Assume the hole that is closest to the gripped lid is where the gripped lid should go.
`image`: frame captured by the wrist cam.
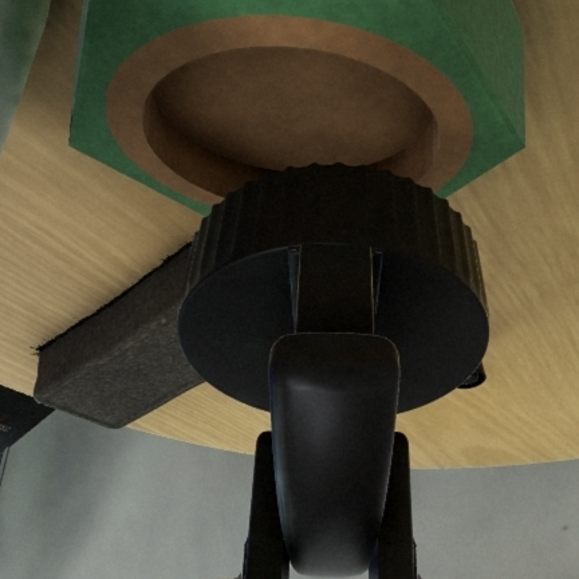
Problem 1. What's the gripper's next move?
Swing the gripped lid's rear end 22 degrees away from the camera, pivoting on its leading end. Move the gripped lid 10.9 mm left and 2.4 mm towards the camera. Then push it straight in.
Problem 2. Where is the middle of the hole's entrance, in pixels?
[293, 148]
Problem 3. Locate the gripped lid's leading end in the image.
[335, 279]
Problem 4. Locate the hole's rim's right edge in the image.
[437, 156]
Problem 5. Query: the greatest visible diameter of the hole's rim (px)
300 px
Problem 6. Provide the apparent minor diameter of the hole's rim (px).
163 px
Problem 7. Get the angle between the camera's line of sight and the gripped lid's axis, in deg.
49 degrees
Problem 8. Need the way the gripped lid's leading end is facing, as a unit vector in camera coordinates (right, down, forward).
[0.00, -0.86, 0.50]
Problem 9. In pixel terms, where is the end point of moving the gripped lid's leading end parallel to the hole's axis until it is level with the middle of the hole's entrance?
[338, 156]
